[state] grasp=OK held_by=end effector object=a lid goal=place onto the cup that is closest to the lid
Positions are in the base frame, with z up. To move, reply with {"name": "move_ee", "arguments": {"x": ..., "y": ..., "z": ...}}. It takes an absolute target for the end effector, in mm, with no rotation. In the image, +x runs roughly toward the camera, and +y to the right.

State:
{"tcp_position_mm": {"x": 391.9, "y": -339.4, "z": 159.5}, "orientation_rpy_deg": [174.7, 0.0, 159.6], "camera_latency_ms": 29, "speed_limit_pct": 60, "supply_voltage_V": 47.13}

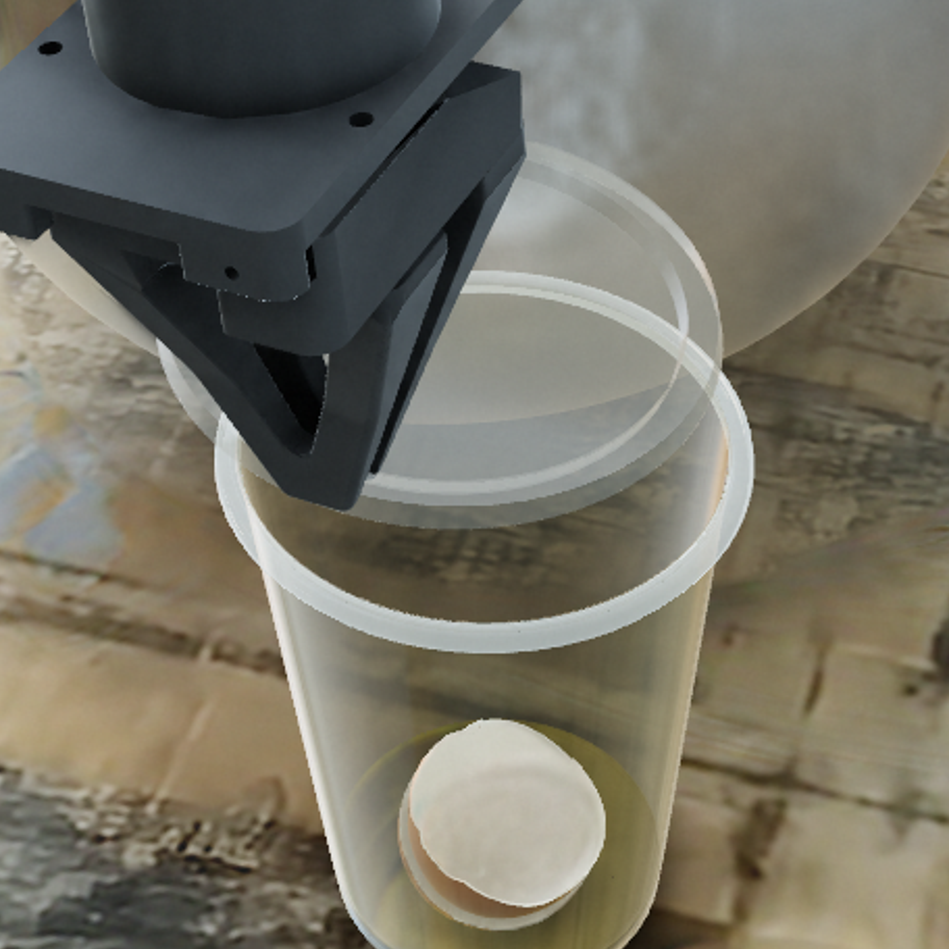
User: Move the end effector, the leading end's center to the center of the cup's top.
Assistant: {"name": "move_ee", "arguments": {"x": 401.5, "y": -329.4, "z": 137.1}}
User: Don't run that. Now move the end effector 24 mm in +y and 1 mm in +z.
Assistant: {"name": "move_ee", "arguments": {"x": 391.9, "y": -315.4, "z": 160.5}}
